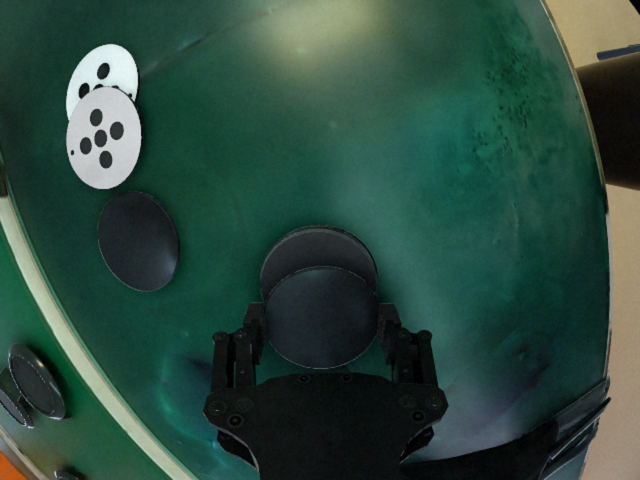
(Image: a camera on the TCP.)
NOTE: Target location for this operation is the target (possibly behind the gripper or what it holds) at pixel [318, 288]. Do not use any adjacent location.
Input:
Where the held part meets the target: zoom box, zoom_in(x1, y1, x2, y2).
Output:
zoom_in(180, 190, 430, 440)
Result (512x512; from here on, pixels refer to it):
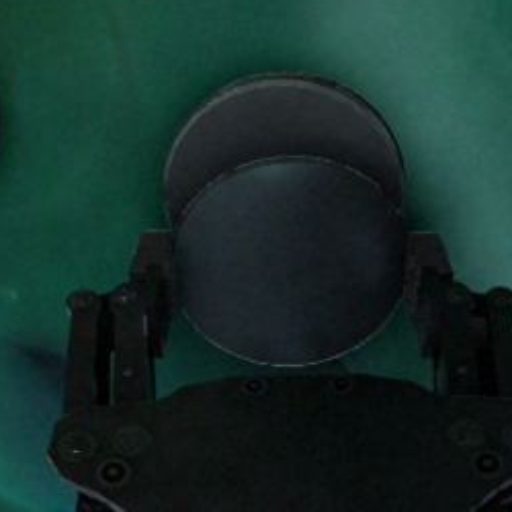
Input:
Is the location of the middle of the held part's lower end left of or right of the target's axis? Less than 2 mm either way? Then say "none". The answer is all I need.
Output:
Right
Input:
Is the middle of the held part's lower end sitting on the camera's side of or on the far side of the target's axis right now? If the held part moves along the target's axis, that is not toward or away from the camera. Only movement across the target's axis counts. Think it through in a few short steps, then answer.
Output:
Leading end at (290, 266), target at (283, 201)
Gap along the axis ≈ 4.5 mm
Pushed straight on, it lands at (291, 258)
Its miss has a component of 56.1 px away from the camera
Scale that way ≈ 3.38 px/mm
Offset = 56.1 / 3.38 = 16.6 mm
Answer: Far side
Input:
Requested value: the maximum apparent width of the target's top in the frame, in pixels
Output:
243
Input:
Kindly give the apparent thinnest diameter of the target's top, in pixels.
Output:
221
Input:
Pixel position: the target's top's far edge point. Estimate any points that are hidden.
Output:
(273, 304)
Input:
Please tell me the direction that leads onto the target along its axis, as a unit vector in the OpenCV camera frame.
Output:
[0.05, -0.26, 0.96]
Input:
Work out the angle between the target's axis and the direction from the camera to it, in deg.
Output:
24
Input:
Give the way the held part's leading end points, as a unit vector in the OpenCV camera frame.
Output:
[-0.04, -0.29, 0.96]
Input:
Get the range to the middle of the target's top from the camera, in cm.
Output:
17.0 cm
